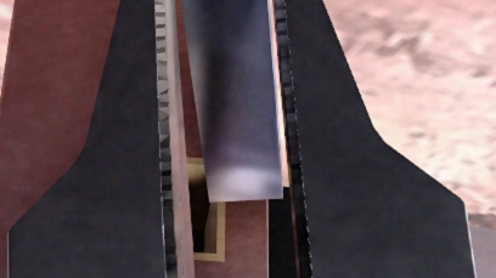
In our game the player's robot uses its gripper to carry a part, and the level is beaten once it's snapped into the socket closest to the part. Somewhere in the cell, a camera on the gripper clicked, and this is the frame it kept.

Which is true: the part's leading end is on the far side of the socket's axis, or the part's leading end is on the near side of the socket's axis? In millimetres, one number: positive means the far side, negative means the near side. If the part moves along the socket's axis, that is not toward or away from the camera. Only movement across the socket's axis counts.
+2

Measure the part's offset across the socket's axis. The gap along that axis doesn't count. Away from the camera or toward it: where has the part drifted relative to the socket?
Away from it

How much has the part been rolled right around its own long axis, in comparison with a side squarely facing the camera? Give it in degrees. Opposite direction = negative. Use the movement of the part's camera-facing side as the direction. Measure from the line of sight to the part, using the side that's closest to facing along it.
-4.3

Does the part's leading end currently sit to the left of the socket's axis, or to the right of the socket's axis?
Right

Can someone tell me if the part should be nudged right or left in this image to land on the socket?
It should be nudged left.

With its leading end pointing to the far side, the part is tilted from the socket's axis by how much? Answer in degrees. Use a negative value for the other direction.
-8.2

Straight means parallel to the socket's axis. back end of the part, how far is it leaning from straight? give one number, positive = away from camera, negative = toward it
+8.2°

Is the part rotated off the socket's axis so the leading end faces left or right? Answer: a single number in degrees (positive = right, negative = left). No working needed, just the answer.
+12.4

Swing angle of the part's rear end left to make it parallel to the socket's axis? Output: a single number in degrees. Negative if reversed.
-12.4

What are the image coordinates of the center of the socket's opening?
(168, 205)

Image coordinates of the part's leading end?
(245, 171)

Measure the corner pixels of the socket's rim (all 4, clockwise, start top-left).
(122, 159), (218, 166), (216, 253), (116, 246)

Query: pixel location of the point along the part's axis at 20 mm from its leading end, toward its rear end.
(231, 43)

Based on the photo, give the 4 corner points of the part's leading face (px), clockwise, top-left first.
(210, 145), (281, 142), (283, 198), (209, 202)

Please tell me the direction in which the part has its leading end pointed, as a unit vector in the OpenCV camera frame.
[0.10, 0.74, 0.67]

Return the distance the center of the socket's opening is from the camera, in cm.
14.7 cm

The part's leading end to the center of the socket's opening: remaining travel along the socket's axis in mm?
8 mm

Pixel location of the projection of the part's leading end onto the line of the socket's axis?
(173, 172)

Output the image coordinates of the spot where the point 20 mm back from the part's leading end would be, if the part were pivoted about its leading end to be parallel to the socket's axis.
(270, 70)

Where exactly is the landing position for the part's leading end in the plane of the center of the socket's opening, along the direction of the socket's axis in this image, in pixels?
(237, 204)
